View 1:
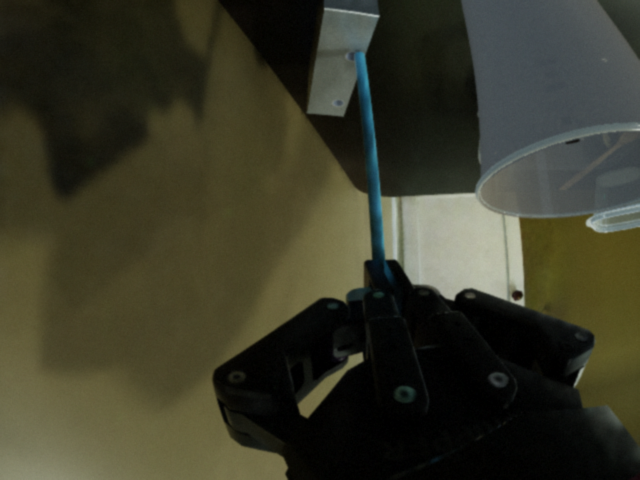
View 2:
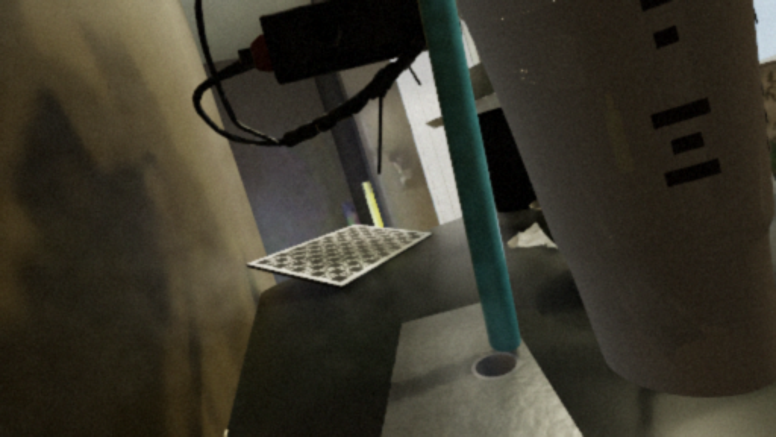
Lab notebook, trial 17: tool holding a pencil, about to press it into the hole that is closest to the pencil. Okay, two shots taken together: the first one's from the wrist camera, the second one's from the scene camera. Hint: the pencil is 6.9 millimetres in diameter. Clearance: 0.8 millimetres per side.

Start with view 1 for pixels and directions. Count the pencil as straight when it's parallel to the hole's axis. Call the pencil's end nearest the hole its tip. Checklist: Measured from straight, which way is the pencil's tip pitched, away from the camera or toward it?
The tip is pitched 5° toward the camera.
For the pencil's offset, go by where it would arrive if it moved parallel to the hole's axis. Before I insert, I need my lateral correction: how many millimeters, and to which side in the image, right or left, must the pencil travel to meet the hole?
4.4 mm, left
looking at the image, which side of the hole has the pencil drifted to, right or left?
right
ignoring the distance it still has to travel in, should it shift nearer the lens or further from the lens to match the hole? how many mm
further from the lens, 3.5 mm
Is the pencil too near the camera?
Yes
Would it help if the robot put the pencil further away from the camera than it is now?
Yes
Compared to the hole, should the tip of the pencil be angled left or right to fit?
Right.
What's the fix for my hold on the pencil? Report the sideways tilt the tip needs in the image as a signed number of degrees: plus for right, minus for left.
4°
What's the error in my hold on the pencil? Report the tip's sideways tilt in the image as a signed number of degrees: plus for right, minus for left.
-4°
